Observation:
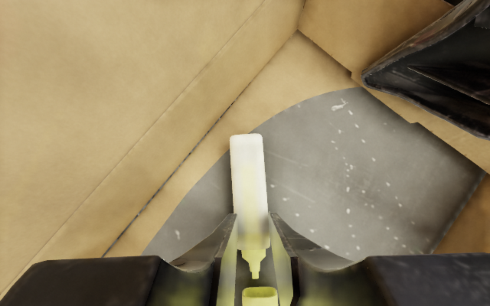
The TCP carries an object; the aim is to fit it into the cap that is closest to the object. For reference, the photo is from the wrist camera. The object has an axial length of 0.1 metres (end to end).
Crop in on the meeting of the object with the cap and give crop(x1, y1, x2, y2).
crop(230, 206, 330, 306)
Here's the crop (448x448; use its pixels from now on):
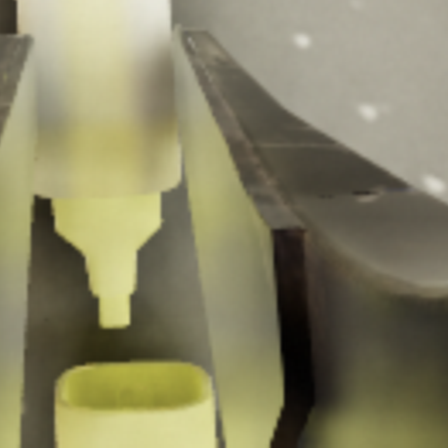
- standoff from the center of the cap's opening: 8 mm
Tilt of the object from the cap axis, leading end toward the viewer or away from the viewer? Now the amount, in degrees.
9° away
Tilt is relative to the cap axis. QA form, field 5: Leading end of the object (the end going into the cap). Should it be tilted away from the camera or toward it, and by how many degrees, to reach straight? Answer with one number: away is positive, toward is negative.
-9°
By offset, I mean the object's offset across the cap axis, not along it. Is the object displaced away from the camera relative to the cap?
Yes
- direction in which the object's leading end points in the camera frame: [0.07, 1.00, -0.01]
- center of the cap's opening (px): [133, 385]
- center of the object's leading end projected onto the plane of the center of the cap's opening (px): [118, 379]
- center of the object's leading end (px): [115, 324]
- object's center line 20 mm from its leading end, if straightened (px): [107, 187]
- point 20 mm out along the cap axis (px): [124, 245]
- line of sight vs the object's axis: 60°
